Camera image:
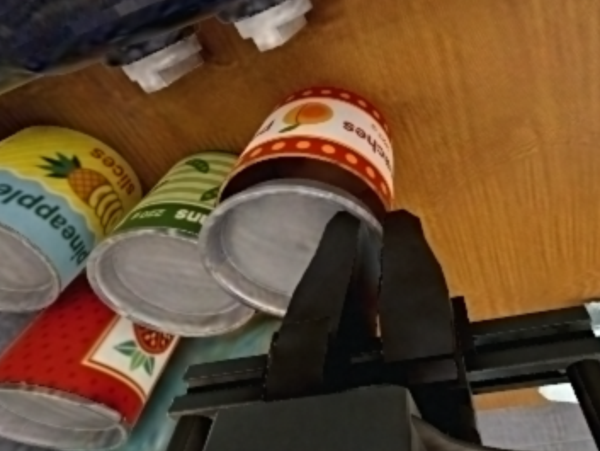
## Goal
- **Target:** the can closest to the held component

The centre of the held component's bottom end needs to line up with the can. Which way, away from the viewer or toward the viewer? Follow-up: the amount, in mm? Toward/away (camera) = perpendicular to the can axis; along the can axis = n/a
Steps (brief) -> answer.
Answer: Leading end at x=303, y=243, can at x=305, y=225
Gap along the axis ≈ 4.8 mm
Pushed straight in, it lands at x=306, y=232
Its miss has a component of 6.9 px away from the viewer
Scale that way ≈ 1.88 px/mm
Offset = 6.9 / 1.88 = 3.7 mm
Final answer: 3.7 mm toward

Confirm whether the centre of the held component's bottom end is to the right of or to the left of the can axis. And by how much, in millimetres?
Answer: 1.5 mm right

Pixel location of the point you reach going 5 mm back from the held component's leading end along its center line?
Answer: x=300, y=254

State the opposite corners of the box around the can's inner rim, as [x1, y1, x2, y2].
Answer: [219, 155, 389, 278]

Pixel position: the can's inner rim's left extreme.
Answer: x=218, y=203

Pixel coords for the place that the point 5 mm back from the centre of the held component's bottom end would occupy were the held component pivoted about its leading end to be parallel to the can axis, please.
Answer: x=300, y=254

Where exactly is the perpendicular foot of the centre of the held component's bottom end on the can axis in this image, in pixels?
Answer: x=301, y=235
